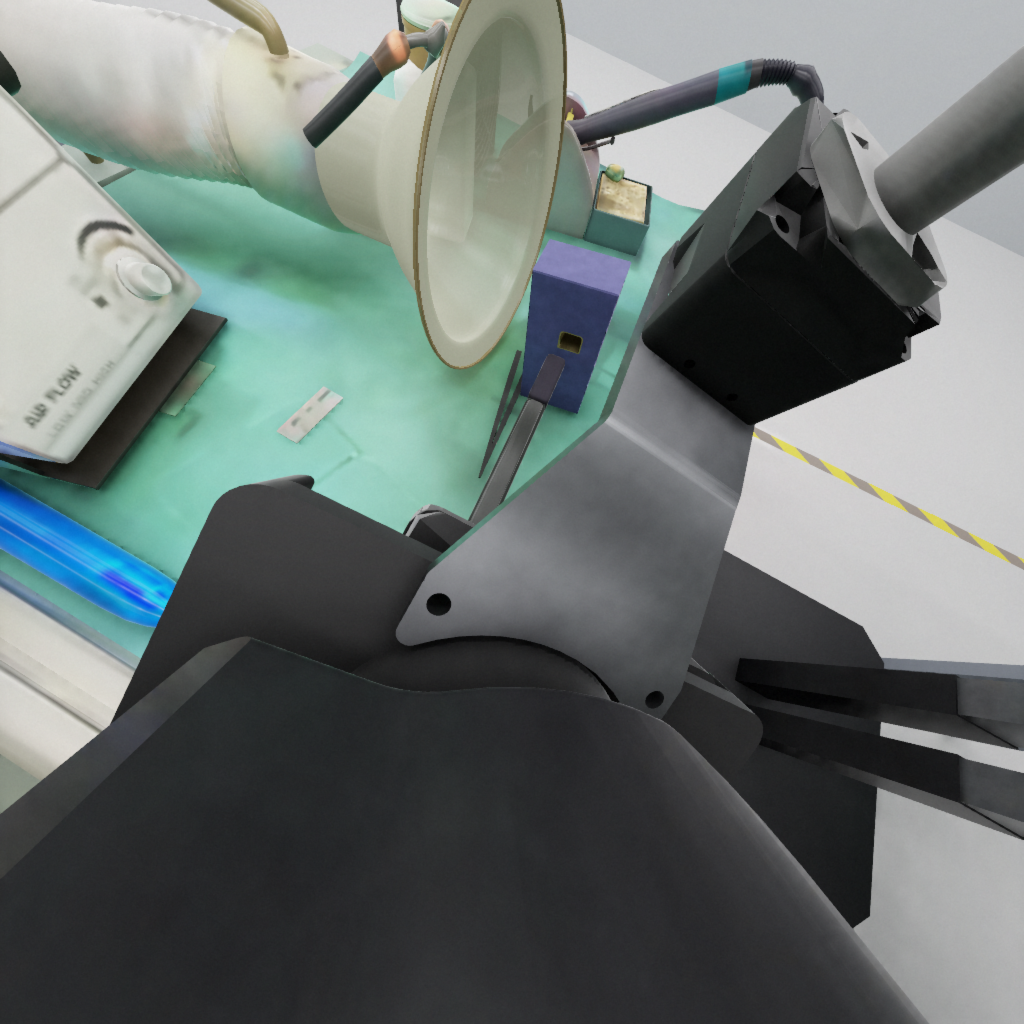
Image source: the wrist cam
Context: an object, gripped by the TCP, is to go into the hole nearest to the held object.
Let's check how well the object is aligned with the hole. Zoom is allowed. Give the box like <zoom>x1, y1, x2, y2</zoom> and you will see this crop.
<zoom>470, 290, 600, 420</zoom>
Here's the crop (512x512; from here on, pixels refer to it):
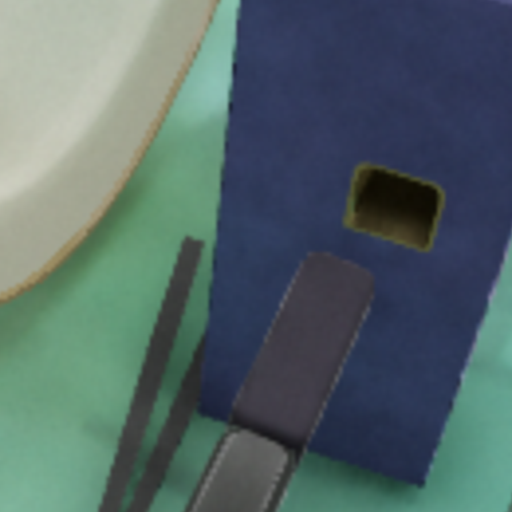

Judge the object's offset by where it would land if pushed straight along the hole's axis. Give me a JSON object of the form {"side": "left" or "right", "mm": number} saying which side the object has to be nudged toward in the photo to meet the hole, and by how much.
{"side": "right", "mm": 4}

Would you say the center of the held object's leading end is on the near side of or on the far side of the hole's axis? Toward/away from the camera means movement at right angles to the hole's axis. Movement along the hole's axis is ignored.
near side

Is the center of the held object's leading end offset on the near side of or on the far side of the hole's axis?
near side

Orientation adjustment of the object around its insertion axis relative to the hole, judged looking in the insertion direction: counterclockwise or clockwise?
counterclockwise

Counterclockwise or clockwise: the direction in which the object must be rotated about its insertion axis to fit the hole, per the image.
counterclockwise

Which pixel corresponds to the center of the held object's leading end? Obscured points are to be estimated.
x=339, y=279

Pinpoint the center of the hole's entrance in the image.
x=393, y=207

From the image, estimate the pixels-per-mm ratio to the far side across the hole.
5.1

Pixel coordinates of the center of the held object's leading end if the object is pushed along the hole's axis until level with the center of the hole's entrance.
x=382, y=180
